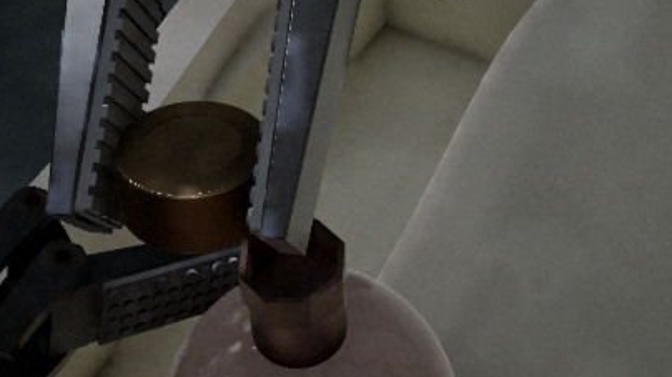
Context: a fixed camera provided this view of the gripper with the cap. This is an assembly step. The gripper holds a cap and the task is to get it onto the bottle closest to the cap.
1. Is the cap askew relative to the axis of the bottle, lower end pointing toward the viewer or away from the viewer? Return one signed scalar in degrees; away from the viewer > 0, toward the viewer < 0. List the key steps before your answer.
If it were straight, the cap would be seen about 40° from end-on
It's seen about 49° from end-on
Its rear end leans 49 - 40 = 9° away from the viewer, so its lower end points toward the viewer
=> -9

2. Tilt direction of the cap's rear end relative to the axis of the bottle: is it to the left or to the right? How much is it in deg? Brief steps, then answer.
Lower end at [198, 203]
10 mm back along its center line: [193, 163]
If it were straight, that would be at [191, 169]
The difference has a component of 3.2 px to the right
At about 5.41 px/mm, that's 3.2 / 5.41 = 0.6 mm
Its rear end leans asin(0.6 / 10) = 3° that way, so its lower end points to the left
=> 3° right

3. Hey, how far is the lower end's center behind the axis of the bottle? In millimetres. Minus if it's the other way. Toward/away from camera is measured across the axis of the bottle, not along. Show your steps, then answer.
Lower end at [198, 203], bottle at [291, 259]
Gap along the axis ≈ 25.4 mm
Pushed straight on, it lands at [213, 279]
Its miss has a component of 6.9 px toward the viewer
Scale that way ≈ 3.82 px/mm
Offset = 6.9 / 3.82 = 1.8 mm
=> -1.8

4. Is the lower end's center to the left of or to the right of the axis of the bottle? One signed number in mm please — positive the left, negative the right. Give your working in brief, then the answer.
Lower end at [198, 203], bottle at [291, 259]
Gap along the axis ≈ 25.4 mm
Pushed straight on, it lands at [213, 279]
Its miss has a component of 79.9 px to the left
Scale that way ≈ 4.76 px/mm
Offset = 79.9 / 4.76 = 16.8 mm
=> 16.8
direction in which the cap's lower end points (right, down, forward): [-0.02, 0.78, 0.62]
